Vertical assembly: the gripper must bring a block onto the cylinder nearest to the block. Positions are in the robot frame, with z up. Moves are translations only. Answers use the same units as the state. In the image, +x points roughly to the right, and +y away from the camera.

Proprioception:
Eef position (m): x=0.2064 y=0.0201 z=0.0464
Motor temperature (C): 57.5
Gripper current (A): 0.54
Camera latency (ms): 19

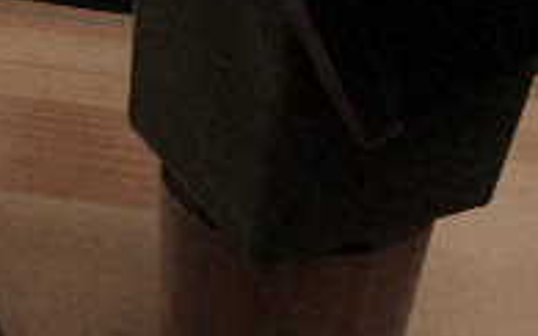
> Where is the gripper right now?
x=0.2064 y=0.0201 z=0.0464
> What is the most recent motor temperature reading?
57.5 C
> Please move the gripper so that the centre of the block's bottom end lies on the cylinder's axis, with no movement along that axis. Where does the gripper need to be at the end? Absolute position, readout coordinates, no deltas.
x=0.2060 y=0.0201 z=0.0464
